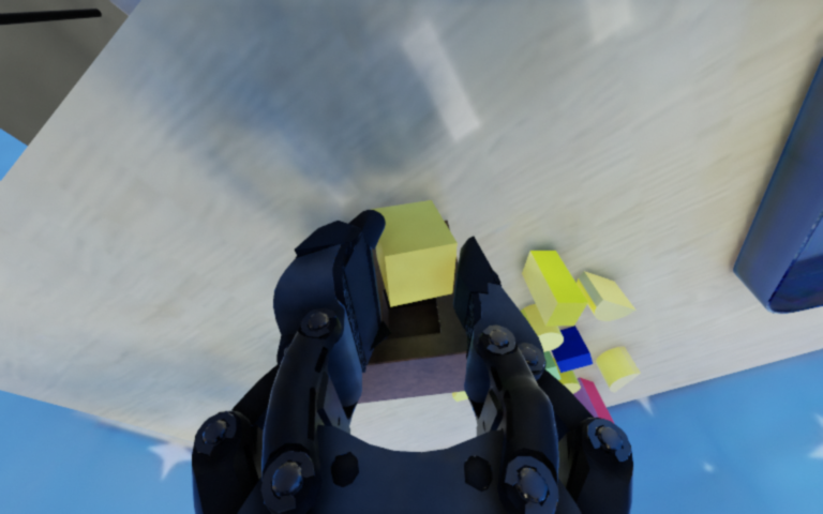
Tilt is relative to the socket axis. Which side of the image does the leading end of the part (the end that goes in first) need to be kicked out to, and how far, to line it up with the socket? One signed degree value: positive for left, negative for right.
-7°
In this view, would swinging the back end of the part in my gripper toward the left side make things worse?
No
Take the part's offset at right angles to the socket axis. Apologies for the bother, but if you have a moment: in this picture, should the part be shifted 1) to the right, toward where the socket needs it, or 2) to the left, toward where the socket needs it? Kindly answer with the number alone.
2
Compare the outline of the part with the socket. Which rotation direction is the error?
Counterclockwise
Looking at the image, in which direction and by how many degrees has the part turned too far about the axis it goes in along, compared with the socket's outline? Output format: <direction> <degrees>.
counterclockwise 12
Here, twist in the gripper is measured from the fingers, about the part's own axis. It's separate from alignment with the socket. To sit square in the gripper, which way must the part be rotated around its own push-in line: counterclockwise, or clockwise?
It must be rotated clockwise, by 17 degrees.
